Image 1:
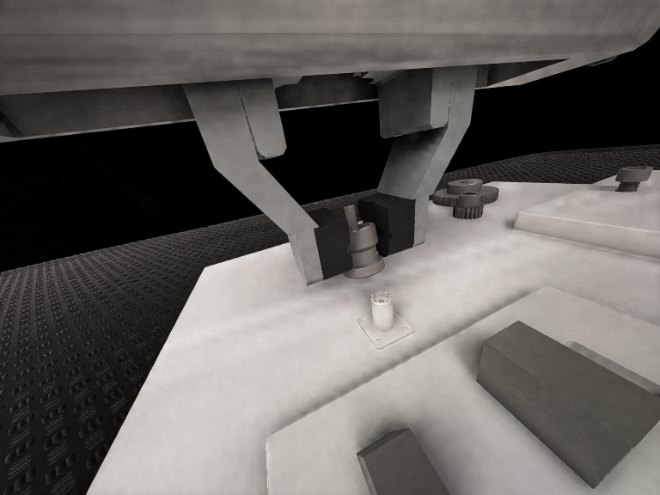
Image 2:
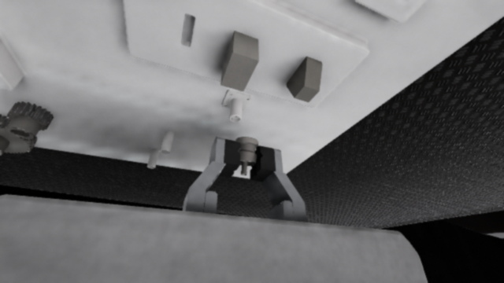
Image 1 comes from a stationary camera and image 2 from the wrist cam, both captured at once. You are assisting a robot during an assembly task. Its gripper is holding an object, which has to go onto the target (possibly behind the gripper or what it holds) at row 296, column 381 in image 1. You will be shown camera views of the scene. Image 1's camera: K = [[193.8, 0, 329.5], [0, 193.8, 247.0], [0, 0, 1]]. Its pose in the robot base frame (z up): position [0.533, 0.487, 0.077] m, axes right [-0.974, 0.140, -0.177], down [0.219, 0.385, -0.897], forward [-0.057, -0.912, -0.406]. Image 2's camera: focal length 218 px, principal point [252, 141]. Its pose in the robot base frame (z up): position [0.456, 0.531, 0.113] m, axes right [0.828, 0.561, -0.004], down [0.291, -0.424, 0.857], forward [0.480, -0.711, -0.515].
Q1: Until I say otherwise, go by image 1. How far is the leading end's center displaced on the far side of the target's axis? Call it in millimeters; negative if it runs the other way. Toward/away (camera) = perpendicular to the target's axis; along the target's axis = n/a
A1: -6.1
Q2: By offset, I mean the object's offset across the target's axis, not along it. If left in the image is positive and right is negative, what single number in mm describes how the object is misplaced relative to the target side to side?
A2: +5.4 mm
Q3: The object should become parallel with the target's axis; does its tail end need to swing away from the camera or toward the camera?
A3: toward
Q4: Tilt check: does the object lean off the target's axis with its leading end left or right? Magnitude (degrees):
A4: right, 6°
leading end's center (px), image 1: [363, 270]
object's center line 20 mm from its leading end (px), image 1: [350, 212]
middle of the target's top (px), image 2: [235, 118]
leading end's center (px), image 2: [247, 140]
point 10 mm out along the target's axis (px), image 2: [234, 131]
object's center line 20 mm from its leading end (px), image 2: [243, 171]
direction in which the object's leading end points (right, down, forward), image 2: [0.09, -0.94, 0.33]
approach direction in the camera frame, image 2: [0.00, -0.86, 0.51]
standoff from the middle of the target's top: 17.1 mm
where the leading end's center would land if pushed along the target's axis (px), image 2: [247, 119]
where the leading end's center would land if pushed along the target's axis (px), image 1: [368, 308]
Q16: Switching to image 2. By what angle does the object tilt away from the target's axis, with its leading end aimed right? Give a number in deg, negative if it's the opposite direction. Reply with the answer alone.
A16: 4
